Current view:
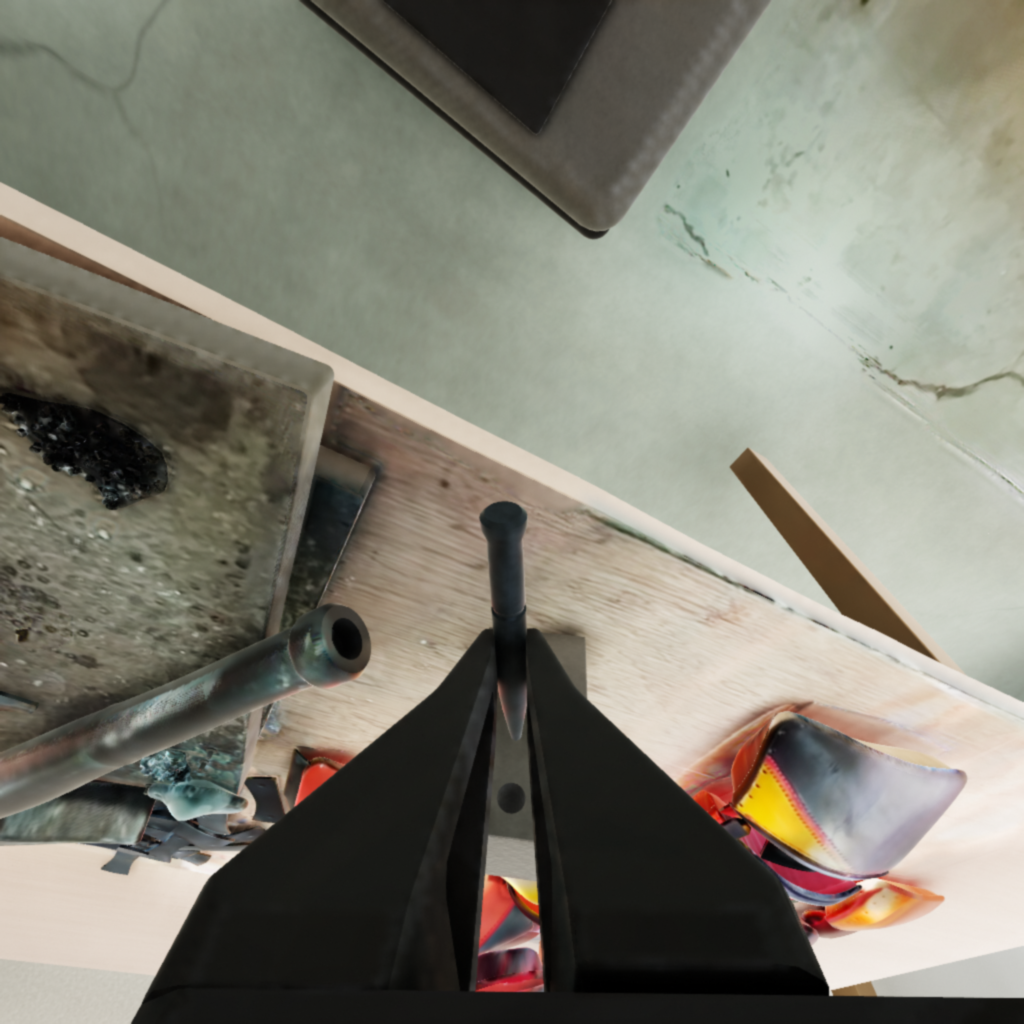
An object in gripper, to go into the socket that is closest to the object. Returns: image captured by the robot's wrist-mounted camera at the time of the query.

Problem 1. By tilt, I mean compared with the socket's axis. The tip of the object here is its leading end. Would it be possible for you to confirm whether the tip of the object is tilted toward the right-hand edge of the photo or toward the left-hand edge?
It is tilted toward the right-hand edge.

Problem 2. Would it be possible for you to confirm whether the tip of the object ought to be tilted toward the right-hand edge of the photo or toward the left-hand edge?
It ought to be tilted toward the left-hand edge.

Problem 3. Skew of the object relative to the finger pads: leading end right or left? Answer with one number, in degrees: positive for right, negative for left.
0.5

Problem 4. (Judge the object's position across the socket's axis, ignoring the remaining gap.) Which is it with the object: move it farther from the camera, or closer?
Move it closer to the camera, 4 mm.

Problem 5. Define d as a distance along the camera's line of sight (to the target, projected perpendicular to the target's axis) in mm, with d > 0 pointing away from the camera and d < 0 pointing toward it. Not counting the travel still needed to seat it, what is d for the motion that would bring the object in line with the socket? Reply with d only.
-4
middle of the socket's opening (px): (511, 797)
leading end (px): (516, 735)
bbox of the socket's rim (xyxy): [496, 782, 525, 813]
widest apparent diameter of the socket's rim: 31 px
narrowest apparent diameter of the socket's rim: 28 px
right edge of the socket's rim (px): (525, 799)
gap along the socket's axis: 29 mm
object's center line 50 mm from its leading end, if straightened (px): (524, 614)
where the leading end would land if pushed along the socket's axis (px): (512, 784)
